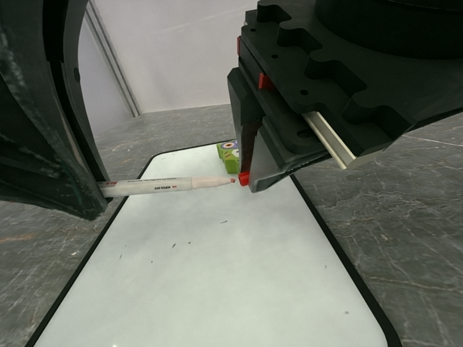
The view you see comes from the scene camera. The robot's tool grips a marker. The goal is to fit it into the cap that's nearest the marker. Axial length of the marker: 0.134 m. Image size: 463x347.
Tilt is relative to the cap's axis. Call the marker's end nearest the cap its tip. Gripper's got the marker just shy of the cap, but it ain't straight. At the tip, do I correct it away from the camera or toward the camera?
Toward
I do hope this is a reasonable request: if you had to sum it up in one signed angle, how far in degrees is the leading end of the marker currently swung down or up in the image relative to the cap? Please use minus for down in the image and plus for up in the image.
-12°
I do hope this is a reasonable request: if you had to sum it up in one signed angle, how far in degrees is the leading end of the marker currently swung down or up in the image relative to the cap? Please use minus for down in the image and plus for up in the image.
-12°
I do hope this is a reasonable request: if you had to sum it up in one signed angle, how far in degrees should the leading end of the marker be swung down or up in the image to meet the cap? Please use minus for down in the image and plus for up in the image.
+12°
